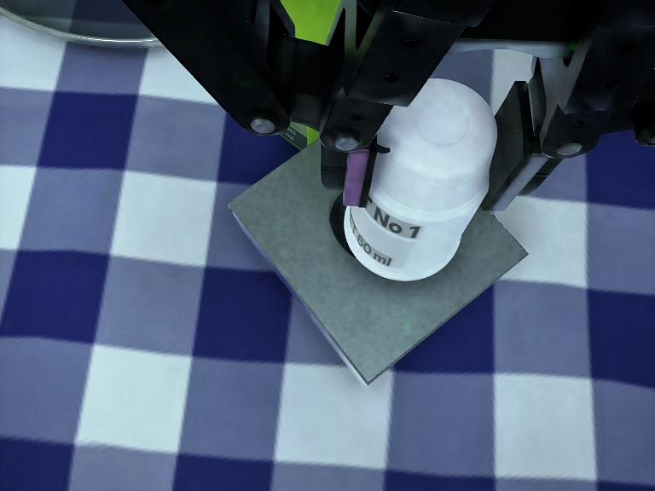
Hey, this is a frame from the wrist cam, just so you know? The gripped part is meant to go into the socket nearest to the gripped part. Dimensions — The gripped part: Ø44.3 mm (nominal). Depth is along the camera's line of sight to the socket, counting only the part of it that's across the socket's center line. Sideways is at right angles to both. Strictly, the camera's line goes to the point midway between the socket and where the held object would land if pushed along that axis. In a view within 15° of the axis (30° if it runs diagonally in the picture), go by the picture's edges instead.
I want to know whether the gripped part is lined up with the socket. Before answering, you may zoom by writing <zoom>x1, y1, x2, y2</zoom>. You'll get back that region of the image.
<zoom>230, 60, 520, 350</zoom>
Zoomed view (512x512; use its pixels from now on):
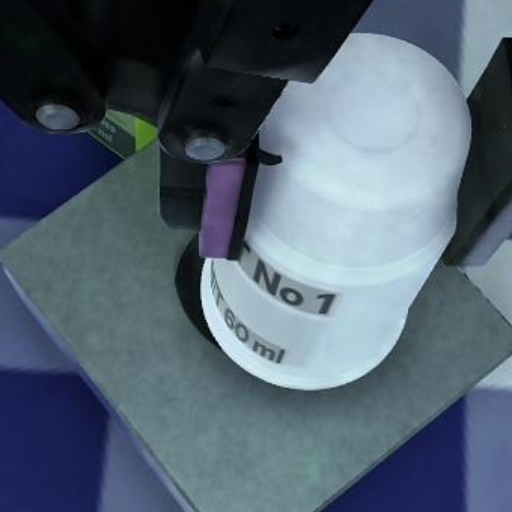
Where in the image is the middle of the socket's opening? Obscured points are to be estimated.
x=274, y=266
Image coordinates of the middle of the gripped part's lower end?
x=303, y=291
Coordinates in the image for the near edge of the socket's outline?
x=240, y=359
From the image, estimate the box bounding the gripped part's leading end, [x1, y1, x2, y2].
[201, 200, 406, 390]
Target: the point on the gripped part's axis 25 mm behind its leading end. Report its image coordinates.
x=322, y=241
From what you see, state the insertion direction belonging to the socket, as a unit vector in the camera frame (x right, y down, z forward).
[0.01, 0.25, 0.97]
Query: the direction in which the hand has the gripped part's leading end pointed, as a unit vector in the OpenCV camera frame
[-0.02, 0.35, 0.94]
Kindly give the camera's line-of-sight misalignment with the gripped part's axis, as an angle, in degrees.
24
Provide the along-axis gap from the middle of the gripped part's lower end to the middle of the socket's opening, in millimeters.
6
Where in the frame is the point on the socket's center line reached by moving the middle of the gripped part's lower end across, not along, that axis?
x=277, y=258
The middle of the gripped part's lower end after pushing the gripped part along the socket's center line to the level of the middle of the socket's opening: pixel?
x=300, y=299
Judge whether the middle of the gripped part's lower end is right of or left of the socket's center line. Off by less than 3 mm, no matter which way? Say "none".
Right
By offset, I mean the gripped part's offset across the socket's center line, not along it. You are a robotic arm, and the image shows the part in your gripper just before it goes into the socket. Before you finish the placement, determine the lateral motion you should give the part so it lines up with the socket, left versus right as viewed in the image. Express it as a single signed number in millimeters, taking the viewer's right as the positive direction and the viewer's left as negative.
-8 mm
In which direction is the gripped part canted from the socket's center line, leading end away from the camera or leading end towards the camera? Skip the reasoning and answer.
Towards
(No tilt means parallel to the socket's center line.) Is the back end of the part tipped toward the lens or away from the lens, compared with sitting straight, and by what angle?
Away from the lens, 6°
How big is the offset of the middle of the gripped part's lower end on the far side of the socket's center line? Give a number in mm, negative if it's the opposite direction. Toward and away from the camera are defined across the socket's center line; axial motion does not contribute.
-5
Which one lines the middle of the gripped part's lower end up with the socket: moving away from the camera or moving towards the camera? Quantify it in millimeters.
5 mm away
